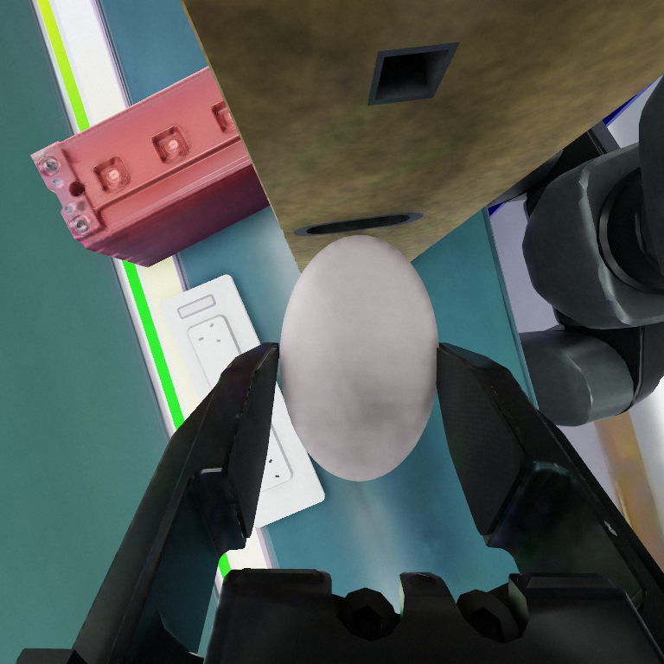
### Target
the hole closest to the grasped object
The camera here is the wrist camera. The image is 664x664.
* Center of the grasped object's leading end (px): (360, 235)
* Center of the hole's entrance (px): (358, 225)
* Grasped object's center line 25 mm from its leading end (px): (359, 312)
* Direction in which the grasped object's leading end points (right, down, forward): [0.02, -1.00, 0.06]
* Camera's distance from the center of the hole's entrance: 12.6 cm
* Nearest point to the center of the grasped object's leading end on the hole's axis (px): (360, 243)
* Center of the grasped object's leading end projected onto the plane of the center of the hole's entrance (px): (358, 214)
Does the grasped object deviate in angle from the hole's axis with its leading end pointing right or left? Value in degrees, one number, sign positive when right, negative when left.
8
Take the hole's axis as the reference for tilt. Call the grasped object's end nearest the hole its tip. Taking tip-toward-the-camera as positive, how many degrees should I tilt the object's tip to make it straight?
6 degrees
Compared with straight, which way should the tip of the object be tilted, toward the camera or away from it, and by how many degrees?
Toward the camera, 6°
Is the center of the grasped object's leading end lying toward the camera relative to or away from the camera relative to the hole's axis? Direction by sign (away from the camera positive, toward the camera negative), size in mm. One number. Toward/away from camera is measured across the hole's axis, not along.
-11.5
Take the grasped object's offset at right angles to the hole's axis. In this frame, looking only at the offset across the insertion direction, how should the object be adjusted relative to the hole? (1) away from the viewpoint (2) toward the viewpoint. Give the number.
1
